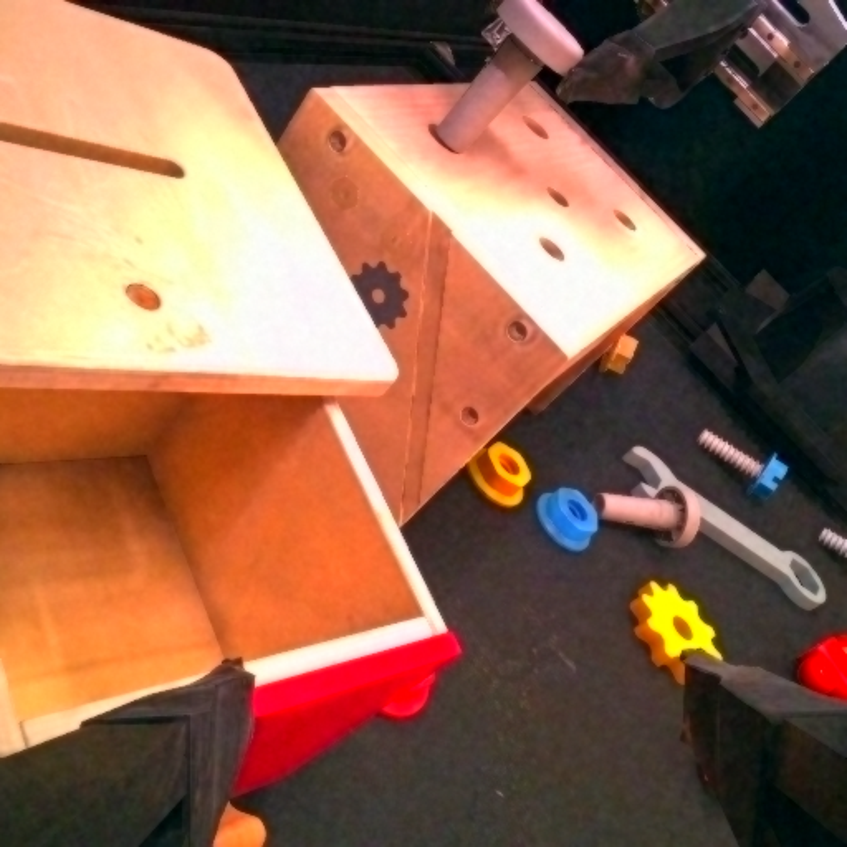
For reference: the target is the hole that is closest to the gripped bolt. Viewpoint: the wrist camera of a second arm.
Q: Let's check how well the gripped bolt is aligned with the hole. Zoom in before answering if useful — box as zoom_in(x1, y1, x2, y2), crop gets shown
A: zoom_in(390, 20, 590, 220)
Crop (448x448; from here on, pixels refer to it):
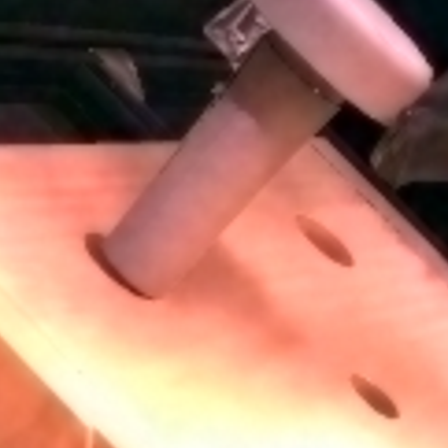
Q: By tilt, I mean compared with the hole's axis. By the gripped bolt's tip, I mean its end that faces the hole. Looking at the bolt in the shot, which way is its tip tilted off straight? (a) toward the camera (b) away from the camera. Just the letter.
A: a
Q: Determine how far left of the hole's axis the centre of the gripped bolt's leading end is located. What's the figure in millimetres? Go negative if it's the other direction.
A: -2
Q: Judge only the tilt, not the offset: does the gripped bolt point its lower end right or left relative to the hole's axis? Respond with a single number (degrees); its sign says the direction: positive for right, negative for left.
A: -2.5
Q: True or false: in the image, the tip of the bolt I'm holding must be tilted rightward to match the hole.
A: True
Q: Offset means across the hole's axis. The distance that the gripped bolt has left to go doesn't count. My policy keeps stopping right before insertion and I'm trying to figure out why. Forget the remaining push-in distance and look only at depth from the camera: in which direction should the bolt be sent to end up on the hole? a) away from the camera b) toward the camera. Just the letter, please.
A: a
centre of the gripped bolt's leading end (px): [131, 272]
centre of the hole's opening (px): [123, 266]
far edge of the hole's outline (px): [133, 253]
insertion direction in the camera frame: [-0.58, 0.61, 0.55]
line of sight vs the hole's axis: 70.5°
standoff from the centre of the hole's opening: 1 mm
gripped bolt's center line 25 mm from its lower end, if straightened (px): [222, 154]
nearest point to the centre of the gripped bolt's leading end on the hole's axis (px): [126, 261]
